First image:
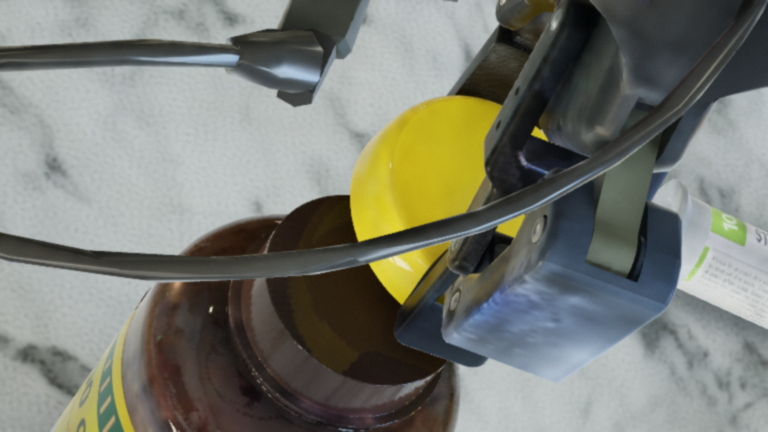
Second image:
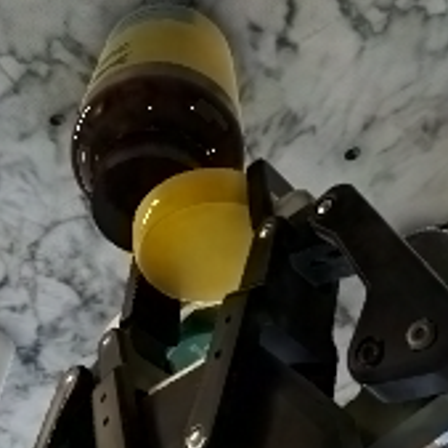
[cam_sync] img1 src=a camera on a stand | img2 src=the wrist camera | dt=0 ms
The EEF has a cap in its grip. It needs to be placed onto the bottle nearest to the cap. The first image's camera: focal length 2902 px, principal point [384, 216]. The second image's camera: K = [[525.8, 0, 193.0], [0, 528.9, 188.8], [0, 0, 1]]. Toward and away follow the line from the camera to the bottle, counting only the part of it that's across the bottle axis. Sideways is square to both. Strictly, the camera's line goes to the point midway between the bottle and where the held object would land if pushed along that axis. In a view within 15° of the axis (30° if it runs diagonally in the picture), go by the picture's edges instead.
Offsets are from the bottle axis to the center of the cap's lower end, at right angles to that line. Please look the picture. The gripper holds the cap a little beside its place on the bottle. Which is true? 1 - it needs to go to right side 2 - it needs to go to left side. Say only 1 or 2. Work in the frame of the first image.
2
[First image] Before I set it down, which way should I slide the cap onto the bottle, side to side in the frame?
Left
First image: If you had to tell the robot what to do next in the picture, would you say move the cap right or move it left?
I'd say move it left.
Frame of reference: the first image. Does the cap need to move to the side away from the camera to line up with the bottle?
No
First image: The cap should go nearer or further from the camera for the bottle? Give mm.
Nearer, 21 mm.
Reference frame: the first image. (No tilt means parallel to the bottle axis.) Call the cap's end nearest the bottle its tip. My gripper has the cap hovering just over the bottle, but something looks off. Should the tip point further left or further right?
Further right.
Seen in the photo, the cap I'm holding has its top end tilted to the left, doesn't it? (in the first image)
No
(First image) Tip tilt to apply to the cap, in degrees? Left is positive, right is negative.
-7°
